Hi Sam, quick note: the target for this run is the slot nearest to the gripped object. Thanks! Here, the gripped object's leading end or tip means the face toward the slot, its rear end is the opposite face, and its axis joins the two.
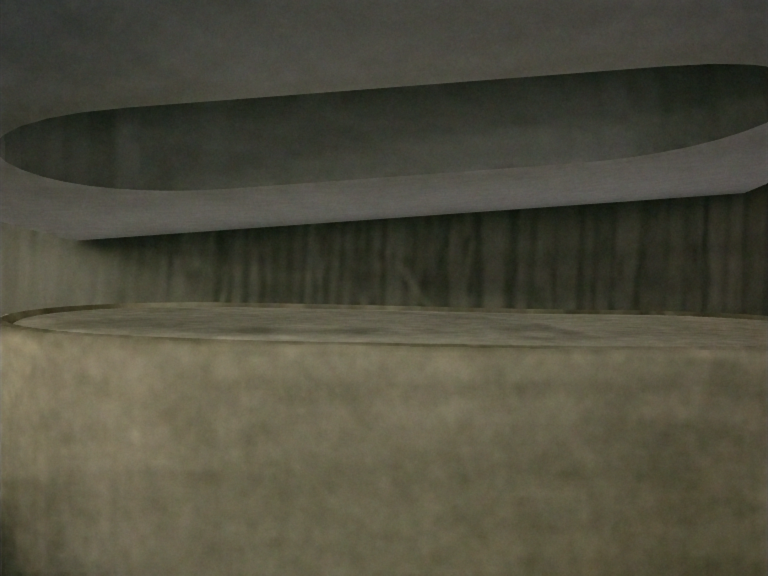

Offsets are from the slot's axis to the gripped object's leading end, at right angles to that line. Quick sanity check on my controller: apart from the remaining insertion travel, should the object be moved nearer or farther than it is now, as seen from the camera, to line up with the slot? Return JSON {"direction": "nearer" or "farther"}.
{"direction": "farther"}

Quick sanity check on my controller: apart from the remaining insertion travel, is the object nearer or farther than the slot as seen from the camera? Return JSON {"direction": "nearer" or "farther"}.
{"direction": "nearer"}

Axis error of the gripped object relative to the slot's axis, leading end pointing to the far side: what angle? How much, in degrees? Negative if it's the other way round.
-6

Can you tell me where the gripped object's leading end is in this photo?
[430, 317]

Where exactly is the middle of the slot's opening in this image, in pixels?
[398, 141]

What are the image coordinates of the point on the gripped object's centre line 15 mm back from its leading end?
[427, 489]

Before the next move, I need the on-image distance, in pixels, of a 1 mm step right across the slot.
10.4

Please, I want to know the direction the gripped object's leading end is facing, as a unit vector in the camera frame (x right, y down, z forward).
[0.01, -1.00, -0.05]

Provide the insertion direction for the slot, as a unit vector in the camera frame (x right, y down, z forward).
[-0.07, -1.00, 0.06]

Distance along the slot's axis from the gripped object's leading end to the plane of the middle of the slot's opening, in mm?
17 mm

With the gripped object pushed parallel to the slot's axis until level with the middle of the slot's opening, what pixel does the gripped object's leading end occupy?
[416, 119]
